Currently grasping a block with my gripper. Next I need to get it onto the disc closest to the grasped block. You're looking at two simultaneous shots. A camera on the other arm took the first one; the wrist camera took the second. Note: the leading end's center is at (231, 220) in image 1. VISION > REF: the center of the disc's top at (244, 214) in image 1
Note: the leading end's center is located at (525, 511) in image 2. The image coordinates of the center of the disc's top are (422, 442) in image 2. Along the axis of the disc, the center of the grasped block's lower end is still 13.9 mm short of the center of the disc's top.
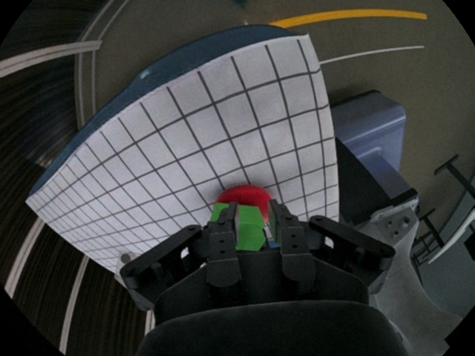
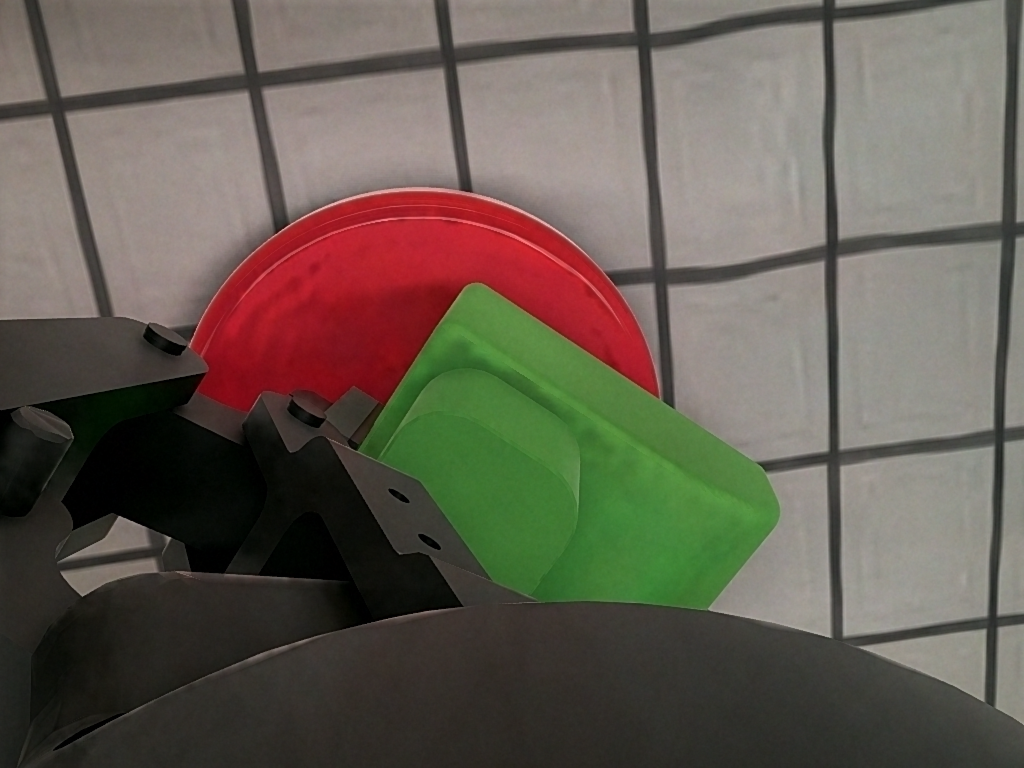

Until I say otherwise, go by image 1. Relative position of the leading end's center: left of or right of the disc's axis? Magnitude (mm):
Left, 20.8 mm
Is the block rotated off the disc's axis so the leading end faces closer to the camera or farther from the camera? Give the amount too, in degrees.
Farther, 2 degrees
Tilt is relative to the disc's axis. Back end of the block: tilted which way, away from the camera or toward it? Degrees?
Toward the camera, 2°
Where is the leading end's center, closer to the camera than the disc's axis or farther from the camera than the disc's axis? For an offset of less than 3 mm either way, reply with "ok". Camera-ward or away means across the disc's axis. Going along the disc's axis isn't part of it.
Closer
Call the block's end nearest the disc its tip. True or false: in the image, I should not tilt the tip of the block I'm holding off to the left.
True
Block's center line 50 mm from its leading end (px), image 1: (238, 248)
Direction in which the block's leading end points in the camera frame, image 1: [-0.20, -0.59, 0.79]
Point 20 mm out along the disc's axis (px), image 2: (420, 480)
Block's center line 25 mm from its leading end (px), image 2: (514, 573)
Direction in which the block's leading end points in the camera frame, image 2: [0.08, -0.28, 0.96]
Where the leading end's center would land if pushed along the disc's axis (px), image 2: (519, 483)
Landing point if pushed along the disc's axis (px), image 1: (231, 213)
